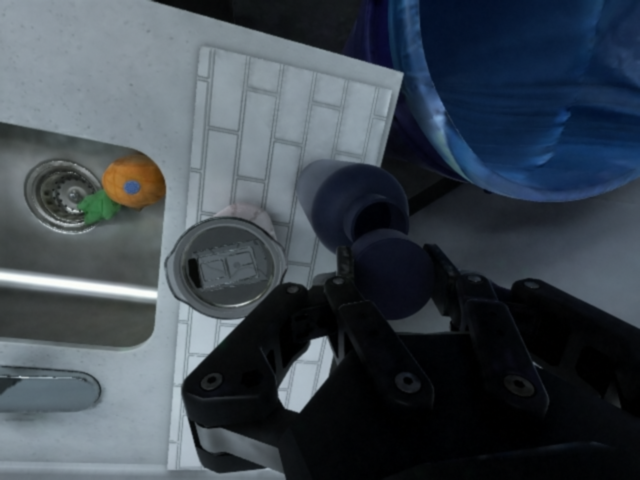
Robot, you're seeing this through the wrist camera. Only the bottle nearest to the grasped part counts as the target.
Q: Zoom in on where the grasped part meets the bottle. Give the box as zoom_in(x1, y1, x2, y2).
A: zoom_in(260, 150, 470, 360)
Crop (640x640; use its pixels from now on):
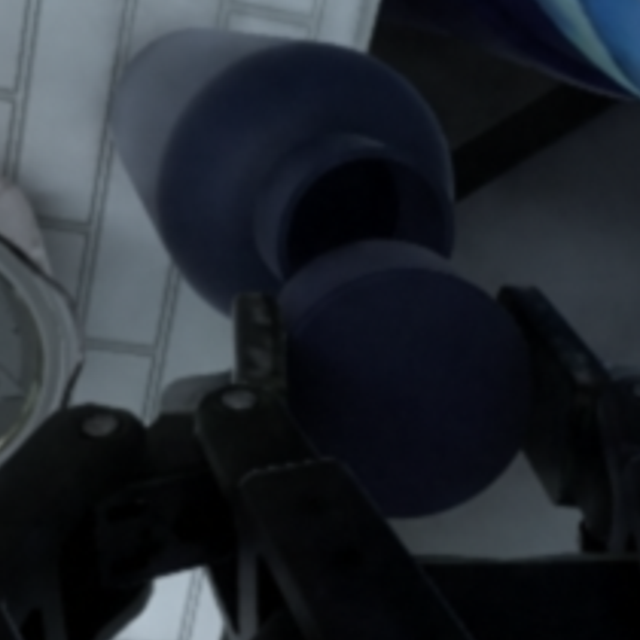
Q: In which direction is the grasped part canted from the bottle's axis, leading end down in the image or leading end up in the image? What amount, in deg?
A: down, 3°
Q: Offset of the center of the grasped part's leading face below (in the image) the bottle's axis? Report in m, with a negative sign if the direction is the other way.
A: 0.018
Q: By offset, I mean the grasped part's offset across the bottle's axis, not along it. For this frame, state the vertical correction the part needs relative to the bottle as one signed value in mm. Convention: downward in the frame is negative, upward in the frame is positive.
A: +18 mm
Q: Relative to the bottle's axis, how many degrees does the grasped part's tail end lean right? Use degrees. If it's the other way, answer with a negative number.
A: -10
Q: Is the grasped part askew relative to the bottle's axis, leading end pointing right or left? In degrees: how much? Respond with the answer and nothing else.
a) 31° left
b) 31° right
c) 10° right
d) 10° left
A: c
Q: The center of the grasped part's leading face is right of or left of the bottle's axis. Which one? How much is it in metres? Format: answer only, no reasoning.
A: left, 0.002 m
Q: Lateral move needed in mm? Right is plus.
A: 2 mm
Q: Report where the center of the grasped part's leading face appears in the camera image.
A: [374, 349]
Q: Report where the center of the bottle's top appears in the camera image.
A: [366, 239]
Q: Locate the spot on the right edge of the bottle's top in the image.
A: [455, 236]
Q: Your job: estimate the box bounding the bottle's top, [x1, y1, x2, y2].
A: [276, 147, 455, 326]
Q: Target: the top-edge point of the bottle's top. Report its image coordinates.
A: [371, 145]
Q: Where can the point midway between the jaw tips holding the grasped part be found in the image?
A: [380, 334]
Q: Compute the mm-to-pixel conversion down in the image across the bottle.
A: 4.9
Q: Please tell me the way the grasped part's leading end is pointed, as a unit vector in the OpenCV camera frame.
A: [0.03, -0.21, 0.98]
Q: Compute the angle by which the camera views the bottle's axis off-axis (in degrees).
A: 23°
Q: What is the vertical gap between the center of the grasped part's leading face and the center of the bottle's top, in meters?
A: 0.015 m
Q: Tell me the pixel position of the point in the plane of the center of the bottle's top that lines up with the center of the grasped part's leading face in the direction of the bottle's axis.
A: [350, 324]
